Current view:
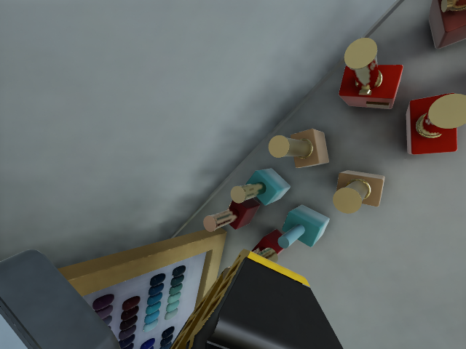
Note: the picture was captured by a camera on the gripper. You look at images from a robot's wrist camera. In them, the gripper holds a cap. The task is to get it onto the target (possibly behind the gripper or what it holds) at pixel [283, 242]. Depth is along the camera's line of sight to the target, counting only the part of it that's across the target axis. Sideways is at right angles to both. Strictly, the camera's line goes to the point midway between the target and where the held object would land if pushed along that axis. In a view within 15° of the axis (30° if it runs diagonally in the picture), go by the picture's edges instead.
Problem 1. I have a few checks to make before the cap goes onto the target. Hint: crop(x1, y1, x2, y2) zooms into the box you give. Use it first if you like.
crop(230, 200, 330, 300)
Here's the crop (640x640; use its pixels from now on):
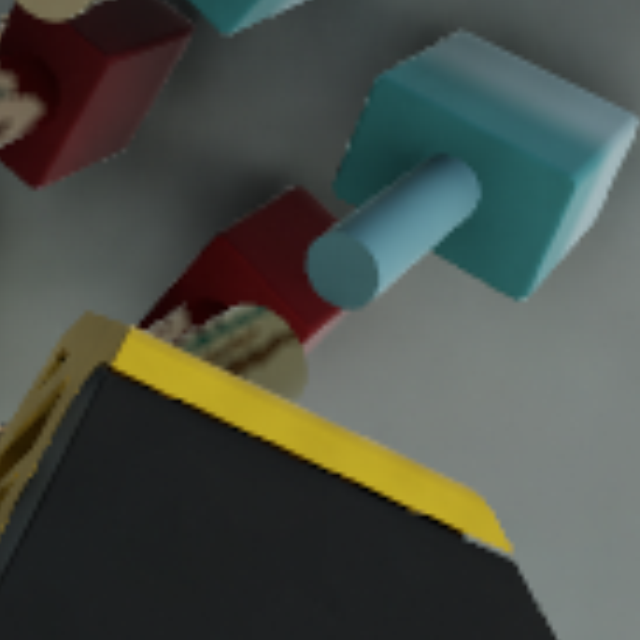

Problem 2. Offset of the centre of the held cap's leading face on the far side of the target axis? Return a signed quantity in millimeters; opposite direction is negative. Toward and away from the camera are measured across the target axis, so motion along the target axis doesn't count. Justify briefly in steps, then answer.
Leading end at (257, 359), target at (342, 271)
Gap along the axis ≈ 13.4 mm
Pushed straight on, it lands at (305, 319)
Its miss has a component of 59.0 px to the far side
Scale that way ≈ 7.09 px/mm
Offset = 59.0 / 7.09 = 8.3 mm
So: 8.3

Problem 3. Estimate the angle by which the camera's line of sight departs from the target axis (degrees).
30

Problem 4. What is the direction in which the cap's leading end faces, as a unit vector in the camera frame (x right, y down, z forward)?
[0.62, -0.02, 0.79]
